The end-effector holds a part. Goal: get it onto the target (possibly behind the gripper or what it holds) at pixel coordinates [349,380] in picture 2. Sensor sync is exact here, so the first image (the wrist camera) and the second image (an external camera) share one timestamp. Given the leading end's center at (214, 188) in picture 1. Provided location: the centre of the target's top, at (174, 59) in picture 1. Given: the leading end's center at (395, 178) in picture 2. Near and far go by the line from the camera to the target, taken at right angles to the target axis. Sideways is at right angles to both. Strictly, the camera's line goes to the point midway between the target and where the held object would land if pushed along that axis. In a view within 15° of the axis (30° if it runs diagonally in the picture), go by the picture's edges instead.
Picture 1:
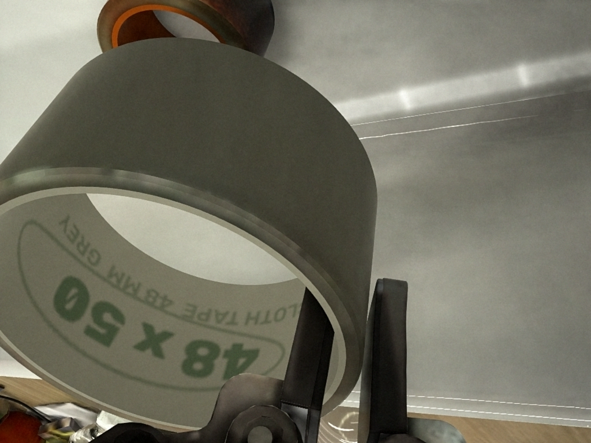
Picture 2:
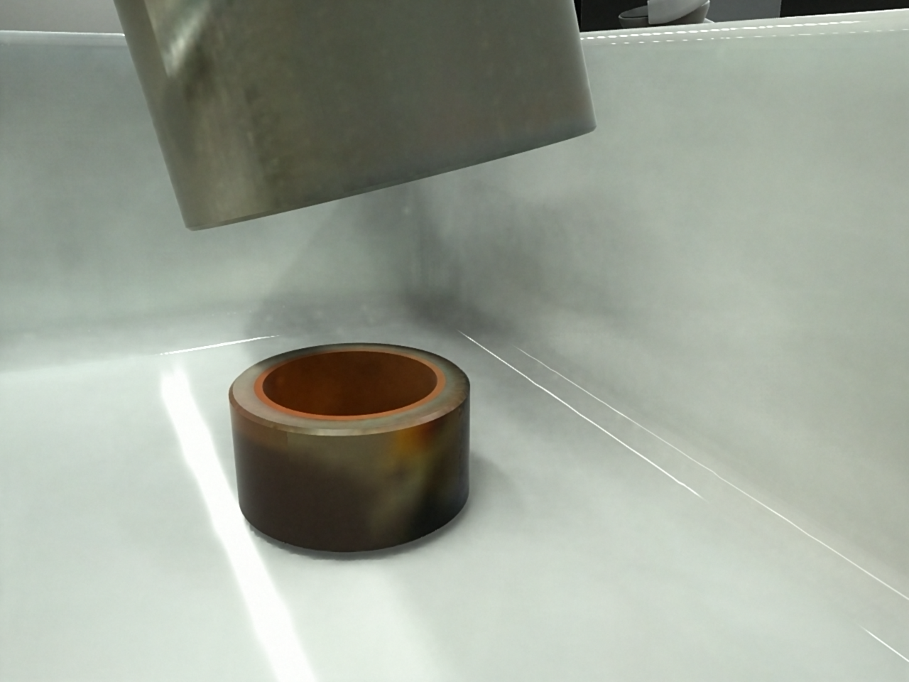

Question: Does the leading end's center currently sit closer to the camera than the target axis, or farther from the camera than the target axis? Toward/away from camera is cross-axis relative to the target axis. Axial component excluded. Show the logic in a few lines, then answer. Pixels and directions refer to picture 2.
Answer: Picture 2: leading end at (395, 178), target at (349, 380)
Picture 1: leading end at (214, 188), target at (174, 59)
Let g be the gap along the axis, d the offset away from picture 2's camera, and s the offset to the right in picture 2
s ≈ 10.5 mm
In picture 2 it looks 41.9 mm out along the axis: 0.93 g + 0.36 d - 0.01 s = 41.9
In picture 1 it looks 23.8 mm across the axis (right is positive): 0.81 d + 0.58 s = 23.8
Solving: g = 36.7 mm, d = 21.9 mm
Answer: farther
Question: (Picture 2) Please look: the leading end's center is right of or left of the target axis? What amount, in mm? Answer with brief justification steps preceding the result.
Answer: Leading end at (395, 178), target at (349, 380)
Gap along the axis ≈ 36.7 mm
Pushed straight on, it lands at (398, 343)
Its miss has a component of 49.9 px right
Scale that way ≈ 4.75 px/mm
Offset = 49.9 / 4.75 = 10.5 mm
Answer: 10.5 mm right
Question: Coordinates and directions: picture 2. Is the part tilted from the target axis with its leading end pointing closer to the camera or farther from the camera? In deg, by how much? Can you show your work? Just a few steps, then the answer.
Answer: If it were straight, the part would be seen about 83° from end-on
It's seen about 89° from end-on
Its back end leans 89 - 83 = 6° farther from the camera, so its leading end points closer to the camera
Answer: 6° closer
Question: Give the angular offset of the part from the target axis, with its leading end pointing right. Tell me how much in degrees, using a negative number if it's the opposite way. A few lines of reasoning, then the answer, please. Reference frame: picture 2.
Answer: Leading end at (395, 178)
30 mm back along its center line: (358, 31)
If it were straight, that would be at (391, 25)
The difference has a component of 33.9 px left
At about 5.02 px/mm, that's 33.9 / 5.02 = 6.8 mm
Its back end leans asin(6.8 / 30) = 13° that way, so its leading end points right
Answer: 13
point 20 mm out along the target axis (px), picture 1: (149, 108)
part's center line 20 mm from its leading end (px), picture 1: (193, 240)
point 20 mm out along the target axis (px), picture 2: (345, 282)
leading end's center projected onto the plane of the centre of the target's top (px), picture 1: (251, 91)
